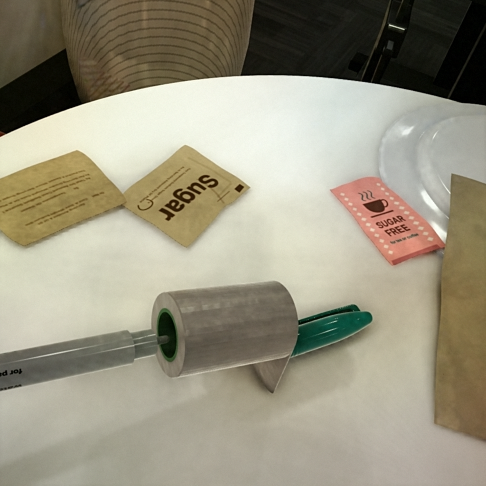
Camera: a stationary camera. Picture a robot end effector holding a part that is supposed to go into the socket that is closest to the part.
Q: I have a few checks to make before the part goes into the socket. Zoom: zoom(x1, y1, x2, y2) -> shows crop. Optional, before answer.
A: zoom(50, 260, 220, 430)
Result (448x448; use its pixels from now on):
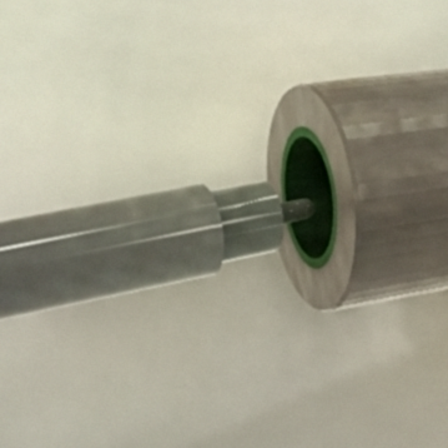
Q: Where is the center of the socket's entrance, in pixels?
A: [308, 197]
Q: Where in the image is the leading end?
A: [314, 206]
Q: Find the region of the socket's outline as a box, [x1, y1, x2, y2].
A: [284, 136, 333, 258]
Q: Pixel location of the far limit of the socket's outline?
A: [285, 200]
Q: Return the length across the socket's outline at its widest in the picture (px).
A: 123
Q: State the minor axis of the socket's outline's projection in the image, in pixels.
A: 46
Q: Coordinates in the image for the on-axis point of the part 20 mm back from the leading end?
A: [171, 235]
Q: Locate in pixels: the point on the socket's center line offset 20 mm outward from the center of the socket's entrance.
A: [165, 218]
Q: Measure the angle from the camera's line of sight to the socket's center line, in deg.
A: 68
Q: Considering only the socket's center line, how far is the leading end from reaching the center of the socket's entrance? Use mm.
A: 0.9 mm
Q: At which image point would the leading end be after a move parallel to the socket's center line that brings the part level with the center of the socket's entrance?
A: [320, 205]
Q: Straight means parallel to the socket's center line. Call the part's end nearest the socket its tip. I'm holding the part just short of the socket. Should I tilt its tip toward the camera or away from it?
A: Toward the camera.
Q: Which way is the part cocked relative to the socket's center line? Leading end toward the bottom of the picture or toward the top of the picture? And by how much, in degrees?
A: 3 degrees up
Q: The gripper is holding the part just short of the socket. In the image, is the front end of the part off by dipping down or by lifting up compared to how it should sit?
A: up
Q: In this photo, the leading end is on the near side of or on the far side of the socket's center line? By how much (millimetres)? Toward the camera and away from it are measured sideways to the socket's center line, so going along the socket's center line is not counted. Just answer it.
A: 3.9 mm to the near side
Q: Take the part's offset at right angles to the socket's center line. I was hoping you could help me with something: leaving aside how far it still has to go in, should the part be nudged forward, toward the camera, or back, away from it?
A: back
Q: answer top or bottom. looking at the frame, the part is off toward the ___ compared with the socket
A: bottom
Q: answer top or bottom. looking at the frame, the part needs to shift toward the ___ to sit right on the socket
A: top
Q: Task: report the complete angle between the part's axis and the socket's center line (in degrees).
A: 3
